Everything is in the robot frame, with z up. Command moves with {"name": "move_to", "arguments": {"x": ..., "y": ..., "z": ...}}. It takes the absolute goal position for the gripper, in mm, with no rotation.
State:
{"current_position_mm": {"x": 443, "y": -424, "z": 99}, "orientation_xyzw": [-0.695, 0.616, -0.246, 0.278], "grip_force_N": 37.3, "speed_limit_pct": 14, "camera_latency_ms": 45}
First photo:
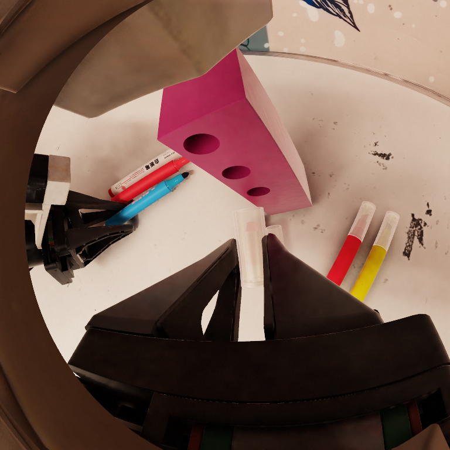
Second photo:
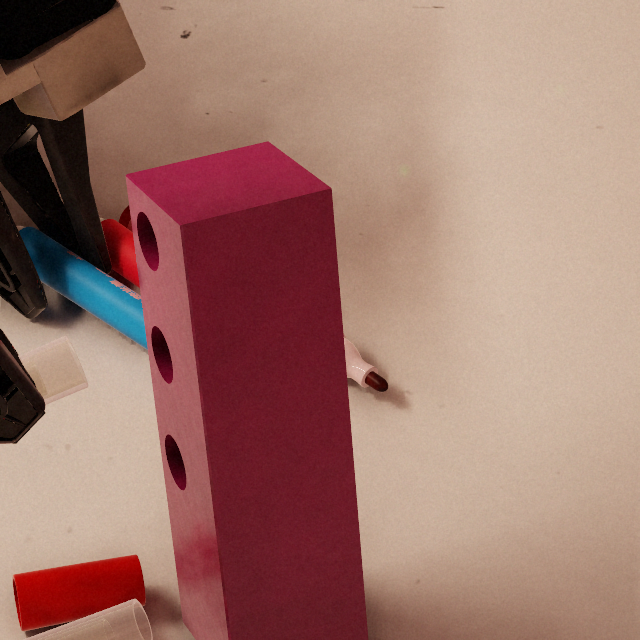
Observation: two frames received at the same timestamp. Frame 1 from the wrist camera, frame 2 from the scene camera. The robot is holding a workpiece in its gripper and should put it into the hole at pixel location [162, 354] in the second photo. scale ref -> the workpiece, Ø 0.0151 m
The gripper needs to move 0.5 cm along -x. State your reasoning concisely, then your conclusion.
Now at {"x": 443, "y": -424, "z": 99}
Move by {"x": -5, "y": 0, "z": 0}
x: 443 - 5 = 438
y: -424 + 0 = -424
z: 99 + 0 = 99
Final answer: {"name": "move_to", "arguments": {"x": 438, "y": -424, "z": 99}}
